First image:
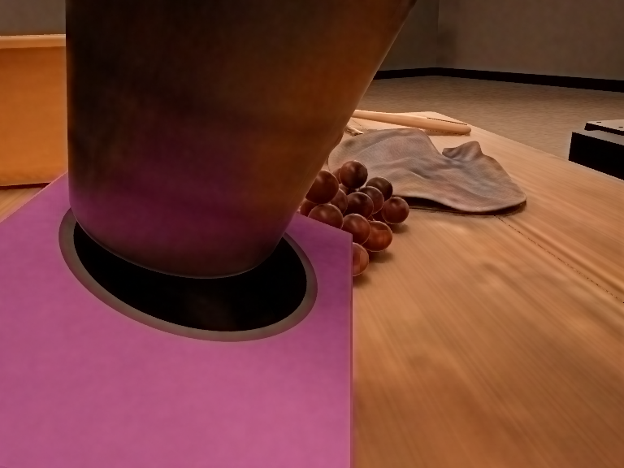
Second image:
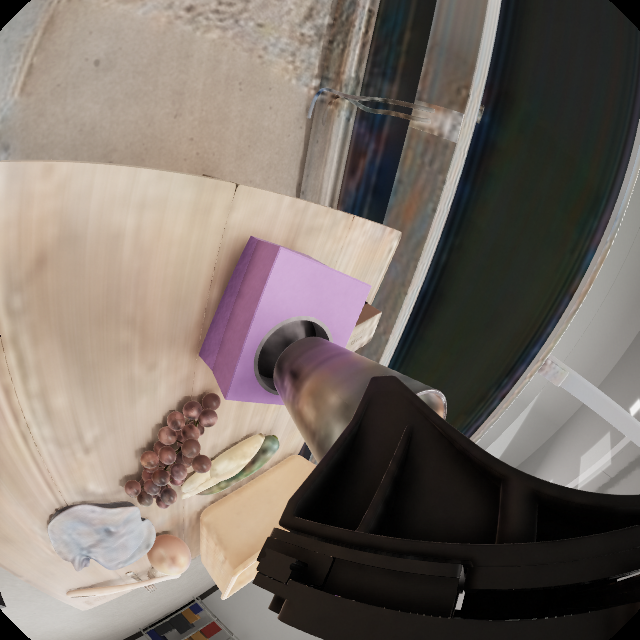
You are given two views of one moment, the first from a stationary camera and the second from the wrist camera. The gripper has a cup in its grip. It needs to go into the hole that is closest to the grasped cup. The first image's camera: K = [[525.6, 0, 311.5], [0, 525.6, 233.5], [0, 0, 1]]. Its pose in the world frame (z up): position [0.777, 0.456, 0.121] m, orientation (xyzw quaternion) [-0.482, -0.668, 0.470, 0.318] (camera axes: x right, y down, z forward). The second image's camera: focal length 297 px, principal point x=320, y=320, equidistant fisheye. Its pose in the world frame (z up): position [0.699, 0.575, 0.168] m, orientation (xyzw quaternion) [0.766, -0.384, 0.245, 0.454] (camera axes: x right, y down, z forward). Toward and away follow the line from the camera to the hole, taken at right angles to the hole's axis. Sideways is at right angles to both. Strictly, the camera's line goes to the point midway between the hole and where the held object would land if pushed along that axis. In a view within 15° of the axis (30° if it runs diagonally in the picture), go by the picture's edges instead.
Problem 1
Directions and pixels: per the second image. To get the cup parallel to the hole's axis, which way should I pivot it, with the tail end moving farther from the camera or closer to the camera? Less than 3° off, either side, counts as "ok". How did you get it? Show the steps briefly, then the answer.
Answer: If it were straight, the cup would be seen about 41° from end-on
It's seen about 42° from end-on
Its tail end leans 42 - 41 = 1° farther from the camera, so its leading end points closer to the camera
=> ok
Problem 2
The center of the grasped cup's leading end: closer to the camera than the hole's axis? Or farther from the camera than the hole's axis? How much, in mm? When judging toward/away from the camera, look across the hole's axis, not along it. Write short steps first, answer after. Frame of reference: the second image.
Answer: The second image: leading end at x=304, y=367, hole at x=295, y=358
The first image: leading end at x=178, y=219, hole at x=198, y=249
Let g be the gap along the axis, d the offset away from the second image's camera, and s the offset downward in the second image
s ≈ 0.8 mm
In the second image it looks 9.1 mm out along the axis: 0.63 g + 0.78 d = 9.1
In the first image it looks -7.3 mm across the axis (right is positive): -0.83 d + 0.55 s = -7.3
Solving: g = 2.9 mm, d = 9.3 mm
=> 9.3 mm farther
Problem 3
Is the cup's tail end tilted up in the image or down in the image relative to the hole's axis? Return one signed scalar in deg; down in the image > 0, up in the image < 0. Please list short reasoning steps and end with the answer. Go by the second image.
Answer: Leading end at x=304, y=367
50 mm back along its center line: x=344, y=405
If it were straight, that would be at x=343, y=405
The difference has a component of 1.4 px up in the image
At about 1.66 px/mm, that's 1.4 / 1.66 = 0.8 mm
Its tail end leans asin(0.8 / 50) = 1° that way, so its leading end points down in the image
=> -1
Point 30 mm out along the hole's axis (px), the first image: x=234, y=142
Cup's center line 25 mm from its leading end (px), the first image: x=202, y=129
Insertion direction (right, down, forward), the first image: [-0.36, 0.81, 0.46]
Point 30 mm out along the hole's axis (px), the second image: x=317, y=378
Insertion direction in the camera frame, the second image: [-0.51, -0.34, 0.79]
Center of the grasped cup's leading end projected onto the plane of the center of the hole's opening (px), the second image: x=302, y=365
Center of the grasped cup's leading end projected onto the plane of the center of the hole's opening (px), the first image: x=175, y=229
